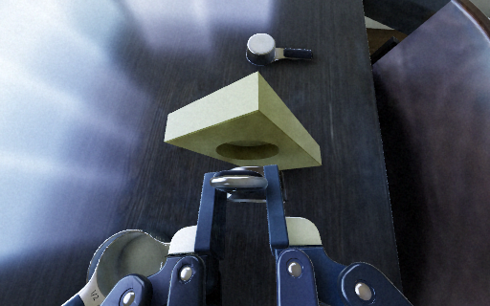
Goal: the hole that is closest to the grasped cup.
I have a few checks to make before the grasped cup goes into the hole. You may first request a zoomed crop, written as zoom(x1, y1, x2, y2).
zoom(190, 110, 320, 240)
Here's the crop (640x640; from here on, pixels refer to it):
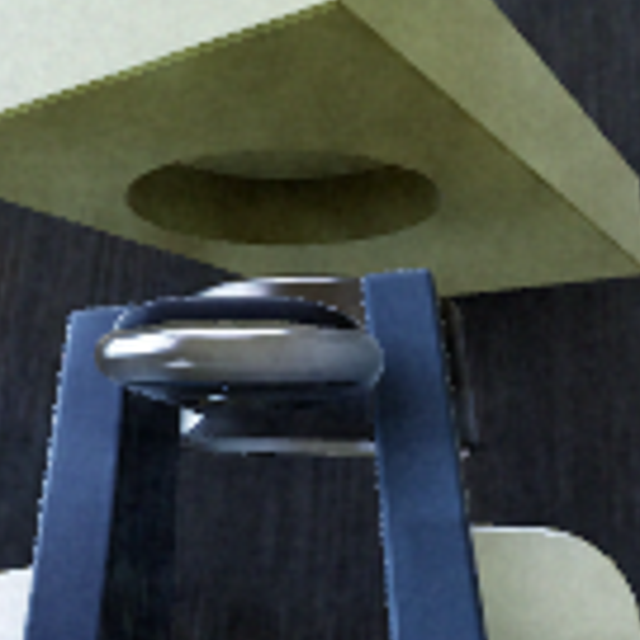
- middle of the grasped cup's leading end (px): (311, 306)
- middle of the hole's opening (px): (283, 206)
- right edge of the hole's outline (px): (440, 206)
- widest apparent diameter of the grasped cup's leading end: 289 px
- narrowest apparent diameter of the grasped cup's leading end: 60 px
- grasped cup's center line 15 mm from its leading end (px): (311, 382)
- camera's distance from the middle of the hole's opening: 17.2 cm
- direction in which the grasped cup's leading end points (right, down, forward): [0.02, -0.95, 0.31]
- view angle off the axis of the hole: 73°
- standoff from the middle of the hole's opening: 20 mm
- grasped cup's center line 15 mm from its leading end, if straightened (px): (311, 382)
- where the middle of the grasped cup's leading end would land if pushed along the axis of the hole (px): (311, 210)
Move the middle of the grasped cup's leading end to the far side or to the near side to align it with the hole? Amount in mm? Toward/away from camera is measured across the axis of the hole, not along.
Hard to tell from this view: somewhere between 11 mm to the near side and 3 mm to the far side. A closer look or another angle would help.
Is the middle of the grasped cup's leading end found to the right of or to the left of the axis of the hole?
right
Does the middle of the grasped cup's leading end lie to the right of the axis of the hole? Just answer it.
yes
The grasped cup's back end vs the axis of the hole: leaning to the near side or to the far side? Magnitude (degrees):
near side, 1°
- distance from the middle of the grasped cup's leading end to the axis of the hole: 7 mm
